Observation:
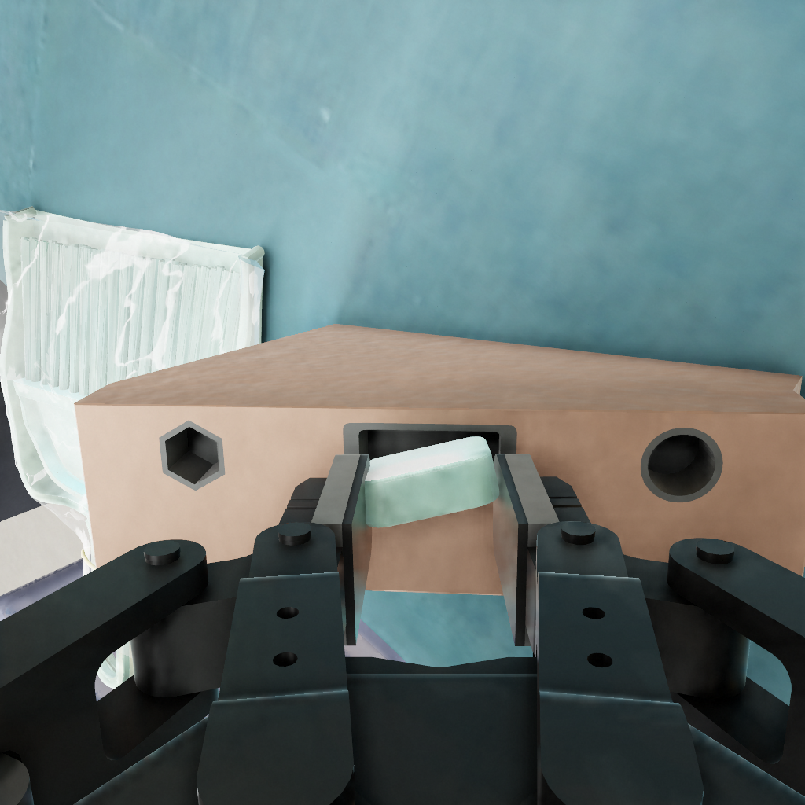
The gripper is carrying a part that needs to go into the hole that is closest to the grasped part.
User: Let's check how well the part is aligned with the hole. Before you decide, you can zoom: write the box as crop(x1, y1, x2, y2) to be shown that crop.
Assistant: crop(280, 330, 530, 580)
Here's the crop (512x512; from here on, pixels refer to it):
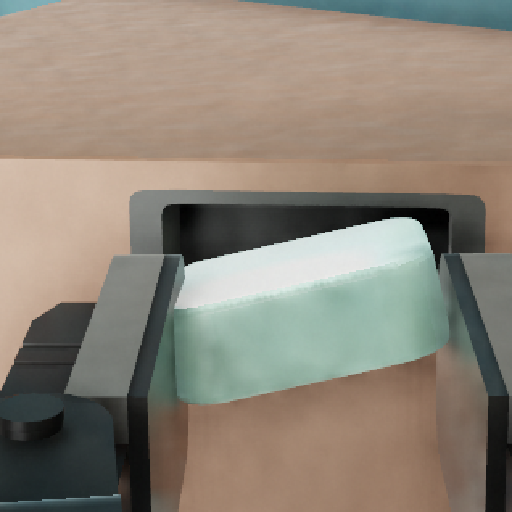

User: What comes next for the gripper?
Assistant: Swing the part's back end 10.0° away from the camera, pivoting on its leading end. Turn it 13.0° clockwise, as seen from its back end. Then slide it straight in.
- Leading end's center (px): x=302, y=284
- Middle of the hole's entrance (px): x=305, y=267
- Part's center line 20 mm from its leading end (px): x=301, y=326
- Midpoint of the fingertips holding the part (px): x=313, y=372
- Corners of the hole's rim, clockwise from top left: x=161, y=203, x=452, y=207, x=449, y=330, x=164, y=324
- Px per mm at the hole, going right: 9.3
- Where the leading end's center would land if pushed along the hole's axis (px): x=304, y=271
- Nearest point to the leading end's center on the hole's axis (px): x=303, y=279
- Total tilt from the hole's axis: 10.2°
